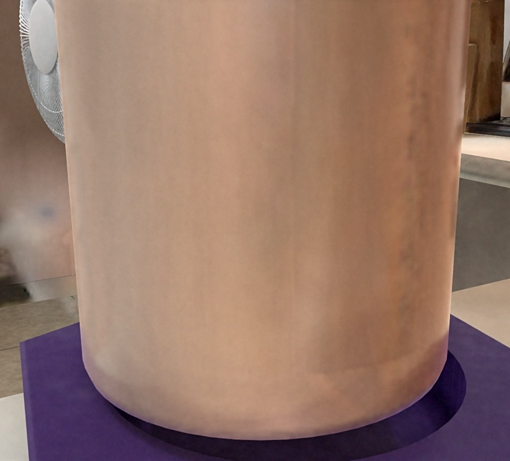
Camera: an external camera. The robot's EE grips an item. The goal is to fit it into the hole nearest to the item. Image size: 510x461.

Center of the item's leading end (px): (266, 349)
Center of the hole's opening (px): (284, 361)
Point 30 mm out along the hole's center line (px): (287, 241)
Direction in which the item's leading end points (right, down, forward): [0.00, 0.97, 0.25]
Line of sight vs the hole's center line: 64.6°
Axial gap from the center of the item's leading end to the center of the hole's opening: 4.7 mm
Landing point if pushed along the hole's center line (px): (265, 368)
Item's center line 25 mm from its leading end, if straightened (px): (268, 247)

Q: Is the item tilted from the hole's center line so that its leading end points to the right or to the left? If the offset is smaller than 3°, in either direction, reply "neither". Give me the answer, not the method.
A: neither

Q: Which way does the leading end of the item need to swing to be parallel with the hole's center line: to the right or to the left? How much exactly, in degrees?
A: 1.3° left

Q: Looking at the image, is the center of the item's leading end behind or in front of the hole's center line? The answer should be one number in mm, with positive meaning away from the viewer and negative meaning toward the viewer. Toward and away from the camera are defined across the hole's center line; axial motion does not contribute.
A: -4.1
